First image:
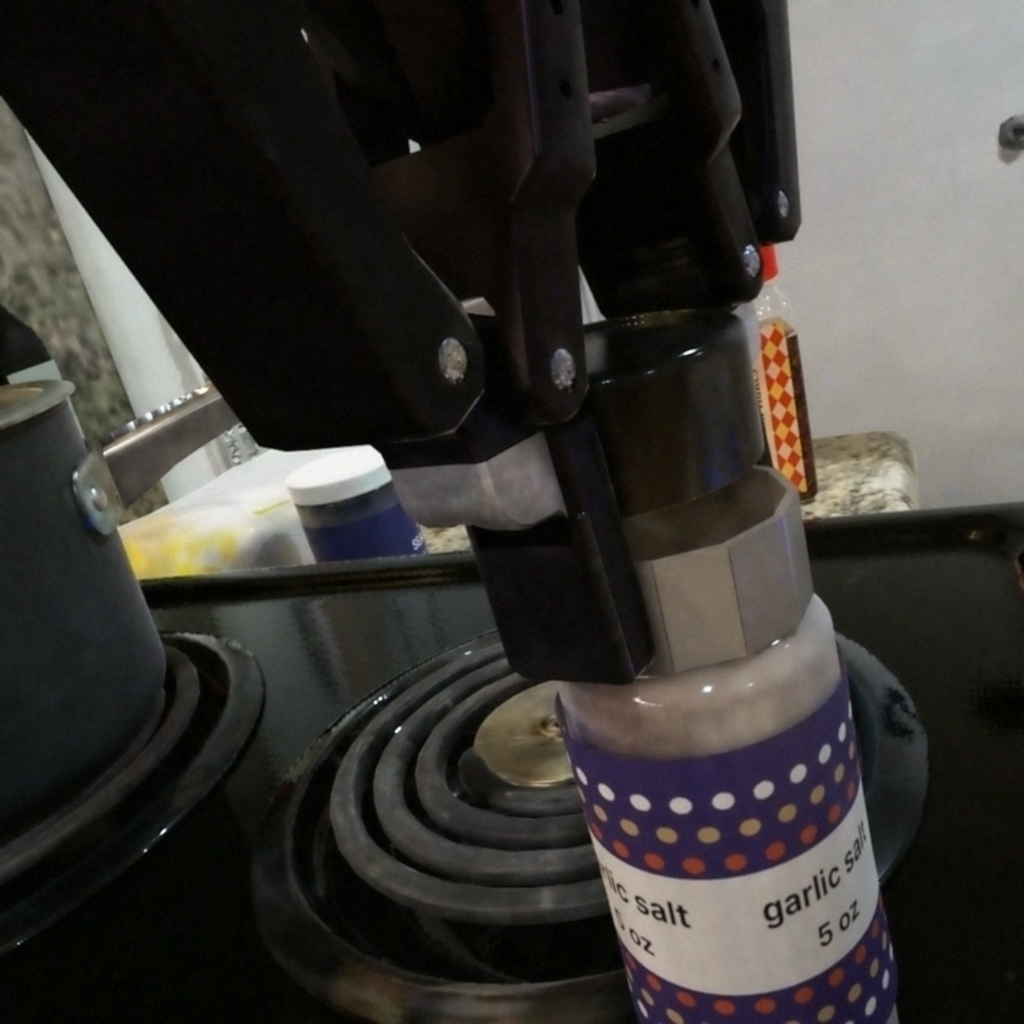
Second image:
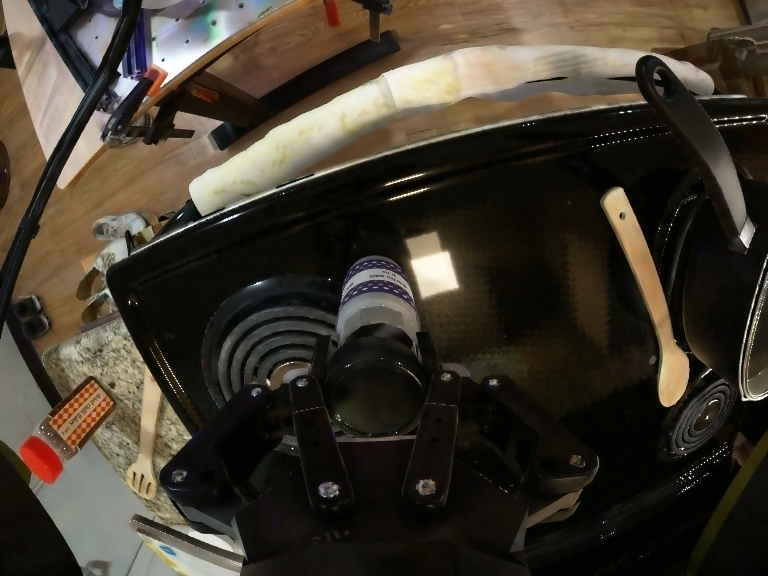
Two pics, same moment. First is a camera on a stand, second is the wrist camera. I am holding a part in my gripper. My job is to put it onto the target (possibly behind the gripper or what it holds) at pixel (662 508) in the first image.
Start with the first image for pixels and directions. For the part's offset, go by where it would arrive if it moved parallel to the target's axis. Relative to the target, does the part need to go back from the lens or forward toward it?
Forward toward the lens, 6.4 mm.
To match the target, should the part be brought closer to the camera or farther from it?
Closer
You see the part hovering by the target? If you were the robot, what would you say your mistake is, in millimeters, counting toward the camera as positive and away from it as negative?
-6.4 mm
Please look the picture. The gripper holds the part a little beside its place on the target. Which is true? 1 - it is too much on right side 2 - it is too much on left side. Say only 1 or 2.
2
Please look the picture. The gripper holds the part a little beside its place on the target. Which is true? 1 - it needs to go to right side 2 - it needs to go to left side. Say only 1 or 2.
1
